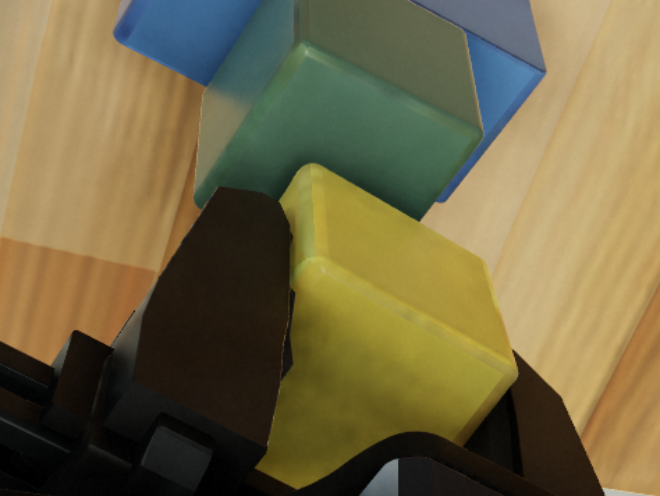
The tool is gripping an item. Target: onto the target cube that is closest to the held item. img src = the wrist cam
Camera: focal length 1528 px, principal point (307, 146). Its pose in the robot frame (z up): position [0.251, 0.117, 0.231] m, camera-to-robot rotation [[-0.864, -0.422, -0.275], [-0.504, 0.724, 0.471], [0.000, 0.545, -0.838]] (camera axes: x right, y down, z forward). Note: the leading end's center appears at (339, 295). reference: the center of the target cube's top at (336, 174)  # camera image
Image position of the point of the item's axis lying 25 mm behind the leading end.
(348, 393)
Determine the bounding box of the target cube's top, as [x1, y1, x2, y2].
[188, 41, 489, 293]
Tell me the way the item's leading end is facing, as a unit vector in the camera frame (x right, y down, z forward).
[-0.02, -0.38, 0.92]
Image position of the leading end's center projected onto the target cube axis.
(337, 213)
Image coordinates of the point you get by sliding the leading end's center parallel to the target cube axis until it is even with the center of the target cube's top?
(338, 254)
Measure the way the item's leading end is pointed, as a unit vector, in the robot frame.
[-0.07, 0.17, -0.98]
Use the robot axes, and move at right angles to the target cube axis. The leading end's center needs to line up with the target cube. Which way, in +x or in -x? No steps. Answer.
+x
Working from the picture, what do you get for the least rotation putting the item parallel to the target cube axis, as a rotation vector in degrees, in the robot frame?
[-10, -4, 0]
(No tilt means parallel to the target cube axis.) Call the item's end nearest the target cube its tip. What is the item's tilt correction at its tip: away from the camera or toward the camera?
The tip needs 11° toward the camera.
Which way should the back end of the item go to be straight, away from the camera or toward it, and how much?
Away from the camera, 11 degrees.
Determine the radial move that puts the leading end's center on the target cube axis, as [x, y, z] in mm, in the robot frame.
[7.2, -11.6, 0.0]
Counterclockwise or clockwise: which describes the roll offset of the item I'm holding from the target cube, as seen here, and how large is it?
Clockwise, 2°.
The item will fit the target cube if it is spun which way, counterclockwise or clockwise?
counterclockwise
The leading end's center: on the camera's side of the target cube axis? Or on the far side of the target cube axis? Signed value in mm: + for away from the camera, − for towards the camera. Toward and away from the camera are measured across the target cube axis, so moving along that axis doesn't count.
+13.6
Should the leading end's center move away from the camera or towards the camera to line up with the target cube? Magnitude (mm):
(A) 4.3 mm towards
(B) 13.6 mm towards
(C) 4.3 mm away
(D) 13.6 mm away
B
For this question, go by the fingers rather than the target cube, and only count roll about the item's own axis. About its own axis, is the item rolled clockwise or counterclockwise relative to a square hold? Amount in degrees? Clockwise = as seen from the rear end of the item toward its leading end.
clockwise, 1°
